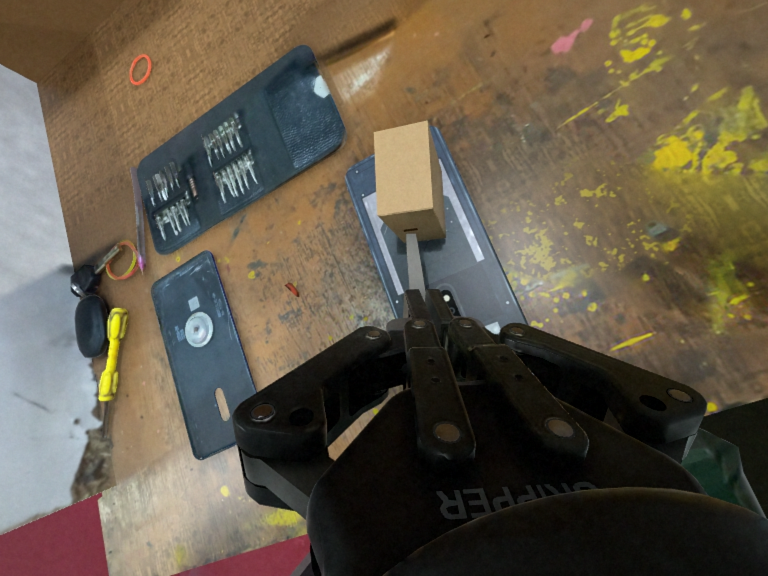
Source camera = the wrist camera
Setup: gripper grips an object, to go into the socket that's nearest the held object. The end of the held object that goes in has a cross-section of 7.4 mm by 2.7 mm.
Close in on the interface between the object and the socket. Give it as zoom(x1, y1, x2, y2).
zoom(370, 200, 470, 300)
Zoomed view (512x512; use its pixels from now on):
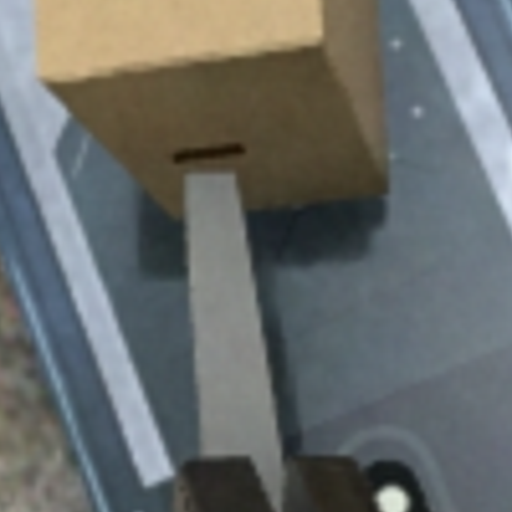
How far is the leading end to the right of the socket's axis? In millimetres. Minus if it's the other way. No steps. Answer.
0.3
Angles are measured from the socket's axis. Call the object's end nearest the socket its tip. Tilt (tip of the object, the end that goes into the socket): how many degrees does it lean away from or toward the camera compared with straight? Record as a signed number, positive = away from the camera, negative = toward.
23°
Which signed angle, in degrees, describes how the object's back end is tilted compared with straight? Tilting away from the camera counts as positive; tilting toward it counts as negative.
-23°
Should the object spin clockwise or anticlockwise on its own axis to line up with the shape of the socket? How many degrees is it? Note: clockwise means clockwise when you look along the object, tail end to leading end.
Unclear from this view: somewhere between 18° anticlockwise and 56° anticlockwise. A closer look or another angle would help.
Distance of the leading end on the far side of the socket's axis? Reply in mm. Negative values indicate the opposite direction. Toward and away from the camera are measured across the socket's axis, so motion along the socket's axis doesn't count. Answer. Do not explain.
-6.4
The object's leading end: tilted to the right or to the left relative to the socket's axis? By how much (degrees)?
left, 3°
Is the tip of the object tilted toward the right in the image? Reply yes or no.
no
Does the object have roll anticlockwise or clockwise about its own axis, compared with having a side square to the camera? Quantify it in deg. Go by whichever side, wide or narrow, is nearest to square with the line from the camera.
Hard to tell from this view: probably between 34° clockwise and 5° anticlockwise. A closer look or another angle would help.
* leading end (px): [209, 177]
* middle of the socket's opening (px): [205, 153]
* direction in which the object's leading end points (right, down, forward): [-0.05, -0.86, 0.50]
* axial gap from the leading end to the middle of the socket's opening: 4.9 mm
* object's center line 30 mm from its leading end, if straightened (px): [223, 429]
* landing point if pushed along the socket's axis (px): [207, 137]
